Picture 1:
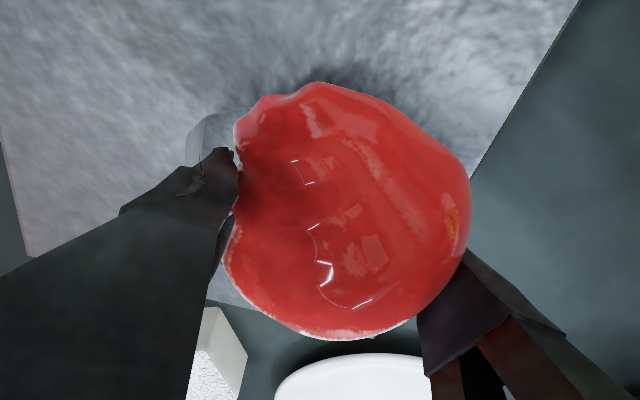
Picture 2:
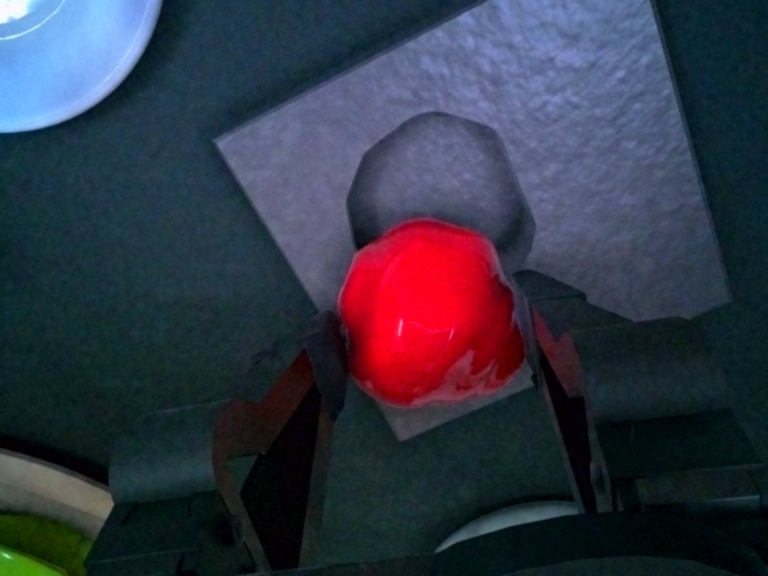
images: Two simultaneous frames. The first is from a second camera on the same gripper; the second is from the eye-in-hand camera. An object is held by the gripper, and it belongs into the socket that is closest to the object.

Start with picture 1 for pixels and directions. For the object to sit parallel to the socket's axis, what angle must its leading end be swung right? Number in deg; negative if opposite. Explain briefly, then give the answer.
Leading end at (332, 198)
20 mm back along its center line: (335, 276)
If it were straight, that would be at (323, 269)
The difference has a component of 13.2 px right
At about 5.57 px/mm, that's 13.2 / 5.57 = 2.4 mm
Its rear end leans asin(2.4 / 20) = 7° that way, so its leading end points left
Final answer: 7

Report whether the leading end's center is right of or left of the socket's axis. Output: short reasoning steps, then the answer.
Leading end at (332, 198), socket at (268, 206)
Gap along the axis ≈ 13.9 mm
Pushed straight in, it lands at (336, 161)
Its miss has a component of 56.9 px right
Scale that way ≈ 4.04 px/mm
Offset = 56.9 / 4.04 = 14.1 mm
Final answer: right

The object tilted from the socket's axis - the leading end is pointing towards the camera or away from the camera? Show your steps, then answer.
If it were straight, the object would be seen about 39° from end-on
It's seen about 44° from end-on
Its rear end leans 44 - 39 = 5° away from the camera, so its leading end points towards the camera
Final answer: towards

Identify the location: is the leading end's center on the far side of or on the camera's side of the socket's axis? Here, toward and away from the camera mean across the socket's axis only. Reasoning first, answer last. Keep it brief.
Picture 1: leading end at (332, 198), socket at (268, 206)
Picture 2: leading end at (434, 312), socket at (441, 215)
Let g be the gap along the axis, d the offset away from picture 1's camera, and s the offset to the right in picture 1
s ≈ 14.1 mm
In picture 1 it looks -5.3 mm out along the axis: 0.67 g + 0.74 d - 0.07 s = -5.3
In picture 2 it looks 23.7 mm out along the axis: 0.39 g - 0.91 d + 0.12 s = 23.7
Solving: g = 13.8 mm, d = -18.3 mm
Final answer: camera's side

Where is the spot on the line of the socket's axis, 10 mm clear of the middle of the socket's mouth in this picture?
(261, 232)

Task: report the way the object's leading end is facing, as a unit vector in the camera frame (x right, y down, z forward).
[-0.01, -0.70, 0.71]

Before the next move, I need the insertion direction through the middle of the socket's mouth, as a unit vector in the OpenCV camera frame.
[0.10, -0.63, 0.77]

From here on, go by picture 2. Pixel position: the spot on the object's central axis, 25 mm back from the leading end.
(433, 363)

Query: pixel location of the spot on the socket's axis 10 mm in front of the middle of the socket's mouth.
(447, 229)

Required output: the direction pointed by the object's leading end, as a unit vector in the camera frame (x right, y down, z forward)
[0.07, -0.46, 0.89]

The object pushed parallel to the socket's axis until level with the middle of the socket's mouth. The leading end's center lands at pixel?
(427, 289)
